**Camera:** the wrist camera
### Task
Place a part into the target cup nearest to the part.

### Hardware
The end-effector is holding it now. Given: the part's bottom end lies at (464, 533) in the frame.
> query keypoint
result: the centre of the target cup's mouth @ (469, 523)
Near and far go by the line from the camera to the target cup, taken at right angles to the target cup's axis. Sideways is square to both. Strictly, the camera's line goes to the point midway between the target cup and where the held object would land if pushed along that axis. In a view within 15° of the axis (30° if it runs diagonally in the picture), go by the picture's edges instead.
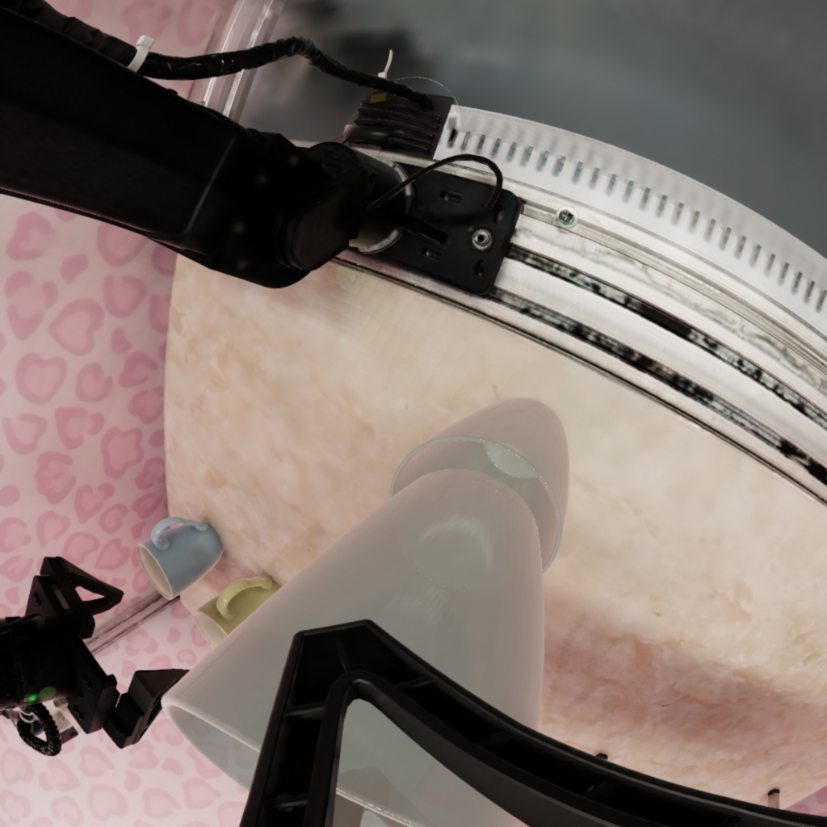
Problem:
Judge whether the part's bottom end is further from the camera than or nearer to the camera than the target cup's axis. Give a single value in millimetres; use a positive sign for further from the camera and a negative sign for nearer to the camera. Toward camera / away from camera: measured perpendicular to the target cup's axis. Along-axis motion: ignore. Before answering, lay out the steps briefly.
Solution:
Leading end at (464, 533), target cup at (469, 523)
Gap along the axis ≈ 16.6 mm
Pushed straight in, it lands at (478, 513)
Its miss has a component of 13.2 px nearer to the camera
Scale that way ≈ 1.91 px/mm
Offset = 13.2 / 1.91 = 6.9 mm
Final answer: -6.9
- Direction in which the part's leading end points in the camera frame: [0.35, -0.32, 0.88]
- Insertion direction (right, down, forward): [0.45, -0.26, 0.86]
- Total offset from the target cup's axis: 7.0 mm
